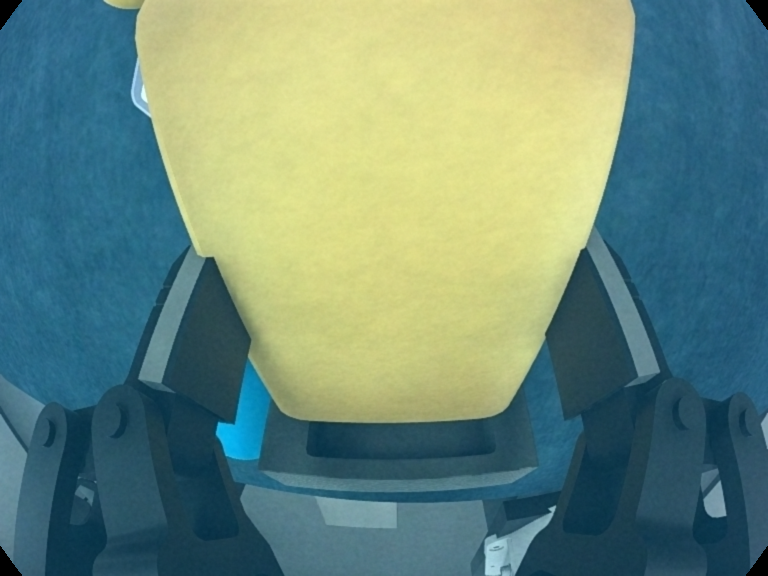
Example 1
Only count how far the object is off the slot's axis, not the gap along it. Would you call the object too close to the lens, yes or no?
No

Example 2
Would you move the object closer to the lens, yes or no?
Yes

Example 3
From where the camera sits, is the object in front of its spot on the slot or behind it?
behind

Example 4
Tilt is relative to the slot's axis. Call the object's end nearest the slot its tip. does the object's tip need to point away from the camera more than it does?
yes

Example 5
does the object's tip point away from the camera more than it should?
no

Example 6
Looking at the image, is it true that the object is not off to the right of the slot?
Yes

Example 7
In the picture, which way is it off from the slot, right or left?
left
